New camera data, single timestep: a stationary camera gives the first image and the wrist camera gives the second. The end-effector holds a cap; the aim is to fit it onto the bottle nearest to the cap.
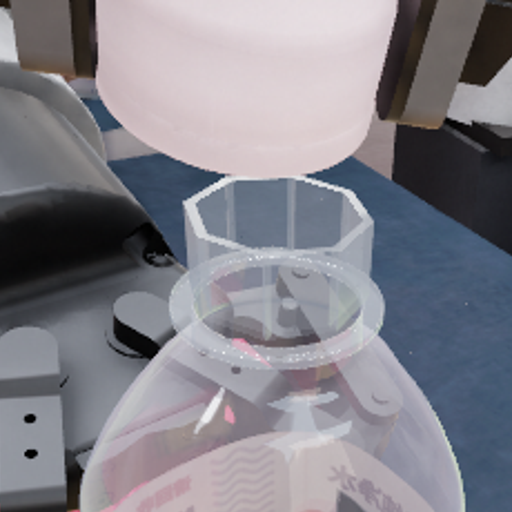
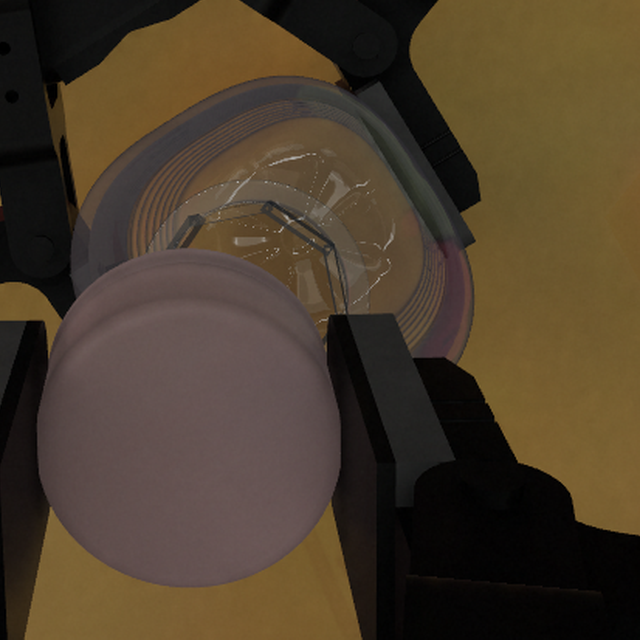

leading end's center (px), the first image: [239, 89]
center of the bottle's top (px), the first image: [280, 211]
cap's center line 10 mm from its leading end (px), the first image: [248, 14]
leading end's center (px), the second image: [187, 382]
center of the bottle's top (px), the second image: [245, 304]
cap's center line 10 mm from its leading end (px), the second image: [188, 421]
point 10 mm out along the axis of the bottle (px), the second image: [239, 311]
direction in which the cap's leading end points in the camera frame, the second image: [0.02, -0.18, 0.98]
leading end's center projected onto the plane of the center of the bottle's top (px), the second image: [205, 362]
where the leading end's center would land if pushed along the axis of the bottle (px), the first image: [244, 235]
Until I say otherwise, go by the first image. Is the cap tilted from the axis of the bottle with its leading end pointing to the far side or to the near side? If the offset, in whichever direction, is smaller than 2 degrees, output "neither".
far side
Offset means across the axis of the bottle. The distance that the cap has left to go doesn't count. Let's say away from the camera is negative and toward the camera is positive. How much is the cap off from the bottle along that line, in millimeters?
+7.4 mm
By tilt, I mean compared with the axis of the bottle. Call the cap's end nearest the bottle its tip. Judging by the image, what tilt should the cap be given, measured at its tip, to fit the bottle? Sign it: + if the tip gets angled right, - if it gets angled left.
7°
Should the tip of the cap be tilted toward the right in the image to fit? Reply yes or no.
yes
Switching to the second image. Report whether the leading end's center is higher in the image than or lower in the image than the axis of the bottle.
lower
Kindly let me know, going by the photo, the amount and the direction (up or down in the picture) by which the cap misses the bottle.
Down, 7.2 mm
